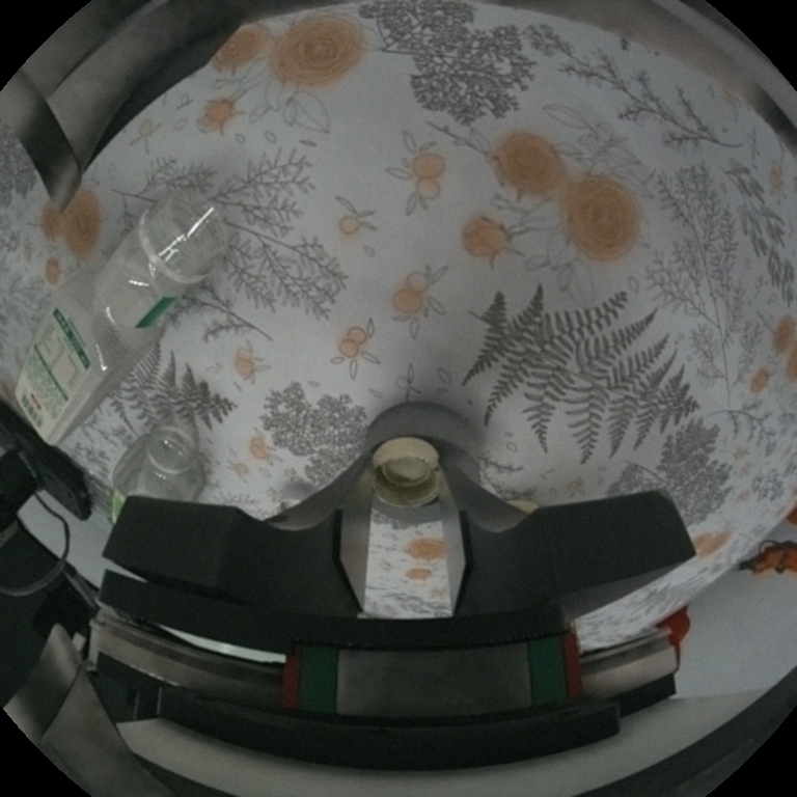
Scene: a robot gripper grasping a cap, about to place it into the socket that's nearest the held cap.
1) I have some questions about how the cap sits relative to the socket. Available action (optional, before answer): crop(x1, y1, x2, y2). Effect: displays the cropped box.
crop(320, 390, 510, 580)
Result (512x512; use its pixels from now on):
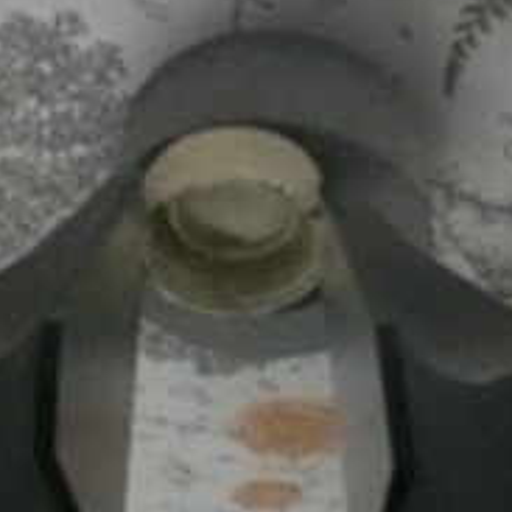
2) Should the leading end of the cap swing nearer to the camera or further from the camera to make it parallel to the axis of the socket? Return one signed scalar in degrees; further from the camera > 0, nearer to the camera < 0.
0
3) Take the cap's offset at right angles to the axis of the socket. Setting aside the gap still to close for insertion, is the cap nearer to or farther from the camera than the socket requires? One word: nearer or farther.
nearer
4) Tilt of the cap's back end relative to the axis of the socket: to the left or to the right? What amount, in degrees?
3° right
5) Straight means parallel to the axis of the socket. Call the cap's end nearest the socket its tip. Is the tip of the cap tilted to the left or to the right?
The tip is tilted to the left.
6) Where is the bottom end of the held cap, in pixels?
[234, 197]
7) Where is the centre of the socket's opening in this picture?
[263, 256]
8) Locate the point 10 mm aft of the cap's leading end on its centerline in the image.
[233, 238]
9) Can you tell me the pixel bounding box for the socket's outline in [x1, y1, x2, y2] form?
[175, 190, 351, 314]
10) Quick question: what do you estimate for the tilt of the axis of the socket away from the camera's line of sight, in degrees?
45
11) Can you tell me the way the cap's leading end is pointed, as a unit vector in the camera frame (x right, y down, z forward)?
[0.03, -0.51, 0.86]
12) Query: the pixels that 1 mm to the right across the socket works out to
5.4
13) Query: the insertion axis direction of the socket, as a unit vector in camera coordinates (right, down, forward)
[0.08, -0.51, 0.86]
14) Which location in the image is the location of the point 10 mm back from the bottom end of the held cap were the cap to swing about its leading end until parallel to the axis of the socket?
[229, 238]
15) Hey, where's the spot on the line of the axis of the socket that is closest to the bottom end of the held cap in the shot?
[262, 277]
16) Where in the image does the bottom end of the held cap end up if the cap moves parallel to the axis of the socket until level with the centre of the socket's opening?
[236, 176]
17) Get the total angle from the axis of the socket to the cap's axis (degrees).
3
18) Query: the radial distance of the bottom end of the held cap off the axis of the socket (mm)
20
